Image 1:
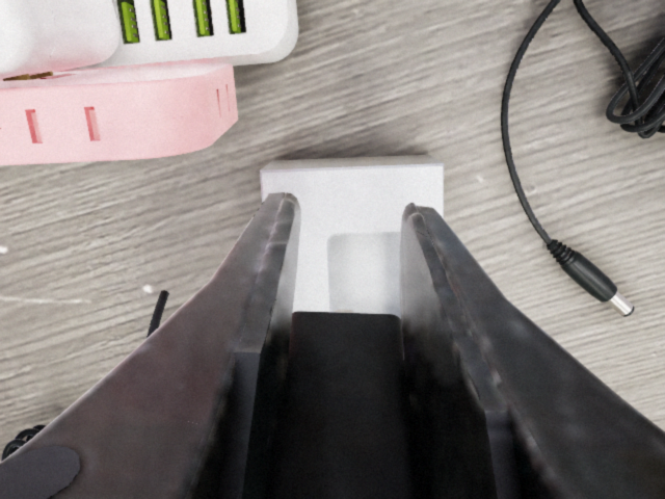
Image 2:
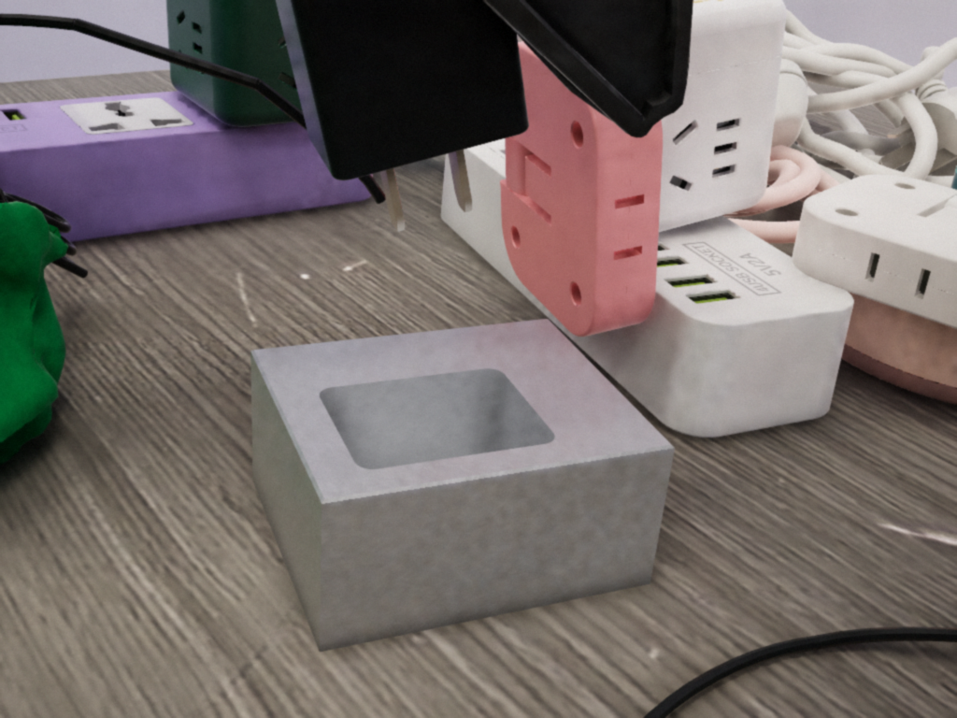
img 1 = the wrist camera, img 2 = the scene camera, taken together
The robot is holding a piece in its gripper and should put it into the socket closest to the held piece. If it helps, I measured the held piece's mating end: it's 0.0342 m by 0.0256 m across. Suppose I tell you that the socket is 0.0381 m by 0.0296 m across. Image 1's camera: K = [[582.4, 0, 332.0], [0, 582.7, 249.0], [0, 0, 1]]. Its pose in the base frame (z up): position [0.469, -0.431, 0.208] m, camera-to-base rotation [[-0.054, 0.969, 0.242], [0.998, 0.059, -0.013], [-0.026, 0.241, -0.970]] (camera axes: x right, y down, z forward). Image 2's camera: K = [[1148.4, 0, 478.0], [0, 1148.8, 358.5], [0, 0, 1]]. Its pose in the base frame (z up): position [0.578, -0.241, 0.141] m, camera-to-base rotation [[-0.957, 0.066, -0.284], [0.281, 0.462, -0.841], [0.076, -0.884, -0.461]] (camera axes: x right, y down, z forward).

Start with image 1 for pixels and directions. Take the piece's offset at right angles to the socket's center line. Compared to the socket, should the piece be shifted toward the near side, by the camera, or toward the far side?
Toward the far side, 1 mm.
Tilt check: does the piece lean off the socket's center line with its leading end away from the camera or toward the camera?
Toward
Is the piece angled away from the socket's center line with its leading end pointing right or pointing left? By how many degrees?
1.3 degrees right
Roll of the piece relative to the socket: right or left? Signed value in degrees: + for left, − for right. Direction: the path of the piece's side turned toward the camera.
-3.8
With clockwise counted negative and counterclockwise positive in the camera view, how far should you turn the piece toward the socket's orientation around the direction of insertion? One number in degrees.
+3.8°
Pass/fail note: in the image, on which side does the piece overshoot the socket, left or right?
Left
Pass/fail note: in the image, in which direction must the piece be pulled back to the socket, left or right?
Right
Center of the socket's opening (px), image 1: [375, 291]
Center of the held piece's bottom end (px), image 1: [343, 331]
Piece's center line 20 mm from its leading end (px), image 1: [342, 383]
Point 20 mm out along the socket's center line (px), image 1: [378, 313]
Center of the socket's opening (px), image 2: [435, 414]
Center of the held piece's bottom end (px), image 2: [432, 218]
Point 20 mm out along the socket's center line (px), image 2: [441, 318]
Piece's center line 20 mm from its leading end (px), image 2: [412, 112]
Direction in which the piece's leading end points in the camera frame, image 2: [0.15, 0.84, 0.52]
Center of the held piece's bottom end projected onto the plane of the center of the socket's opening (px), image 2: [422, 389]
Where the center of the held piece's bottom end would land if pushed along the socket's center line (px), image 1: [344, 289]
